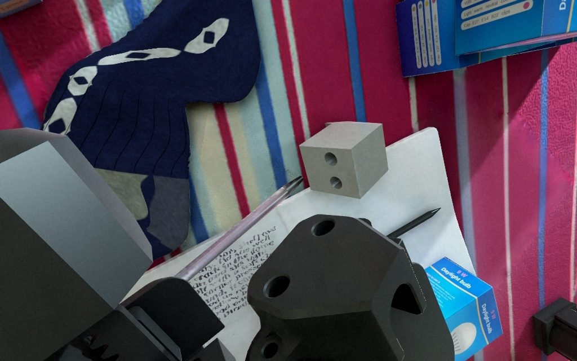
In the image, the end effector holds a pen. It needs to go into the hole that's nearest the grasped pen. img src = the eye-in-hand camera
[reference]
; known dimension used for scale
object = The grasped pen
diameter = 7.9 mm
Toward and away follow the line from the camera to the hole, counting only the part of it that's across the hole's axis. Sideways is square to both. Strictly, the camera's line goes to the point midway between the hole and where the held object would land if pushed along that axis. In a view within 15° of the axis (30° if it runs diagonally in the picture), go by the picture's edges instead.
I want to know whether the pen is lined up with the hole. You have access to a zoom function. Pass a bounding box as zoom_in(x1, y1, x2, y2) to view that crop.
zoom_in(250, 110, 350, 210)
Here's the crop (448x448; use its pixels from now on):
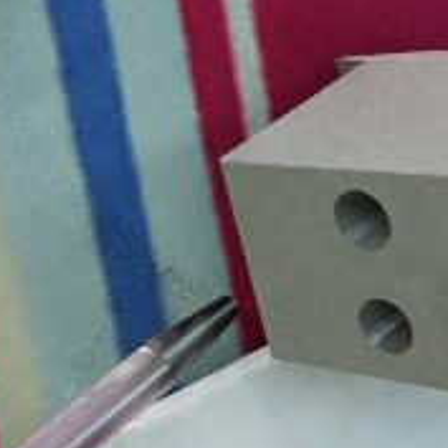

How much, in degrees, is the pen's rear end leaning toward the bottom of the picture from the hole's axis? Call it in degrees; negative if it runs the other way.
+2

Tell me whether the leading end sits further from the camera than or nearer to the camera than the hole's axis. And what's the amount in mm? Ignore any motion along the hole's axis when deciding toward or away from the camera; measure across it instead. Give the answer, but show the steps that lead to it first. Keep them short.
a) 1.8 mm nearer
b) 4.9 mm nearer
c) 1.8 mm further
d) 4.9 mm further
Leading end at (235,301), hole at (362,220)
Gap along the axis ≈ 36.7 mm
Pushed straight in, it lands at (369,196)
Its miss has a component of 20.7 px nearer to the camera
Scale that way ≈ 4.25 px/mm
Offset = 20.7 / 4.25 = 4.9 mm
So: b

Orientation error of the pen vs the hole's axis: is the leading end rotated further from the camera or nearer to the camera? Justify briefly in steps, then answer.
Leading end at (235,301)
30 mm back along its center line: (92,420)
If it were straight, that would be at (102,404)
The difference has a component of 21.9 px further from the camera
At about 3.72 px/mm, that's 21.9 / 3.72 = 5.9 mm
Its rear end leans asin(5.9 / 30) = 11° that way, so its leading end points nearer to the camera
So: nearer
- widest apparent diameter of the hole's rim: 67 px
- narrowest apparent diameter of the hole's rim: 48 px
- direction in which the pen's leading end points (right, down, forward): [0.70, -0.57, 0.42]
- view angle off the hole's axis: 45°
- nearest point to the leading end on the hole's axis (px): (229,325)
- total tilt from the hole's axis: 11°
